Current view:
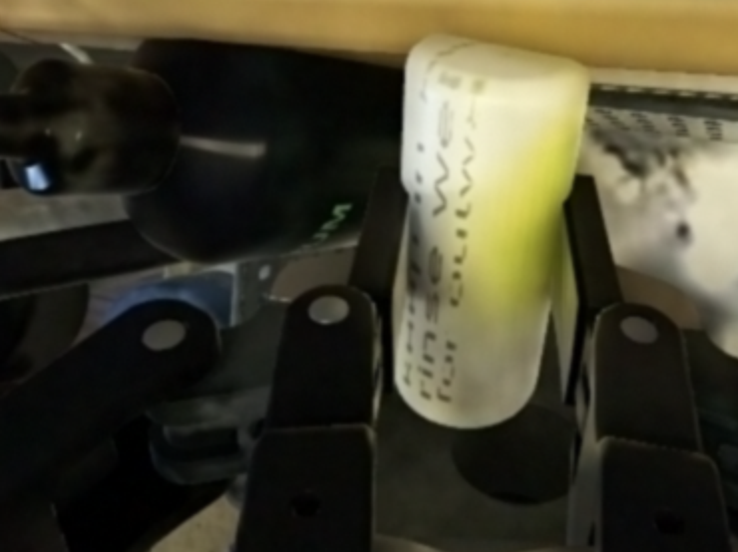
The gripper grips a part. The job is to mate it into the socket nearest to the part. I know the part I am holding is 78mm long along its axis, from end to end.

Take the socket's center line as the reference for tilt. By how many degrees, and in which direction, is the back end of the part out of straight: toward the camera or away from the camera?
6°, toward the camera
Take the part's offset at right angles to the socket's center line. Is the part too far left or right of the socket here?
left
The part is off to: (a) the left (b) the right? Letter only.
a
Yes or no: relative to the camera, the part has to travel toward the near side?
No
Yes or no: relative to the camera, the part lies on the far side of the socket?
No
